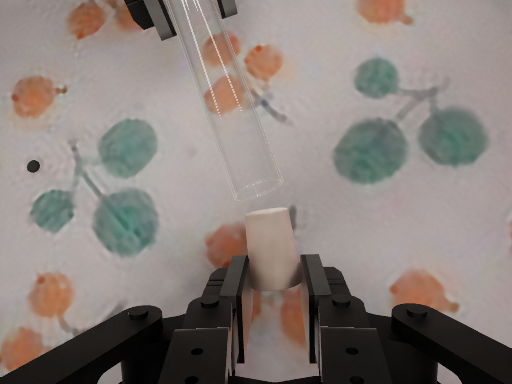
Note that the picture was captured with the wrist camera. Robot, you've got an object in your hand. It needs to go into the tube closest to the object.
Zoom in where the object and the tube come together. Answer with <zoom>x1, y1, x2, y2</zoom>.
<zoom>180, 140, 360, 320</zoom>
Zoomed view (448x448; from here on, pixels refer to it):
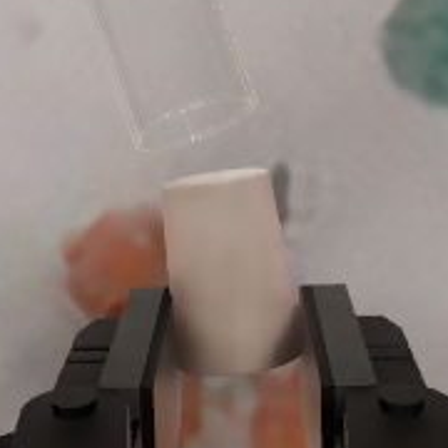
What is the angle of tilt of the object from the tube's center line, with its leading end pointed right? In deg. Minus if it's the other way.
11
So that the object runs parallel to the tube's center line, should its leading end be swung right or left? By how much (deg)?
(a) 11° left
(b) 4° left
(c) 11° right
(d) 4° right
a
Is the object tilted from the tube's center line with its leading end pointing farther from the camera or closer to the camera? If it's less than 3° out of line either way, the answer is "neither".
Closer
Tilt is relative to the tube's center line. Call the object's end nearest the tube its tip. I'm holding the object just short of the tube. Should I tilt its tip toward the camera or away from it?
Away from the camera.
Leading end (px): (214, 176)
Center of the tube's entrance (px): (196, 125)
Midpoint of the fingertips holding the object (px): (240, 365)
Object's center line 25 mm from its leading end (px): (239, 344)
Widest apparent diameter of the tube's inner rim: 115 px
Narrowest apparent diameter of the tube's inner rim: 28 px
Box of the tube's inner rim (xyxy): [142, 100, 250, 148]
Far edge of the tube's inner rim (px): (201, 138)
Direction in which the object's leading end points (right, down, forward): [-0.15, -0.99, -0.06]
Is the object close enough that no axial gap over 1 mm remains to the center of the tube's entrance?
No
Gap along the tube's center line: 8 mm
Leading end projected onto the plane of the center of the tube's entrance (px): (195, 125)
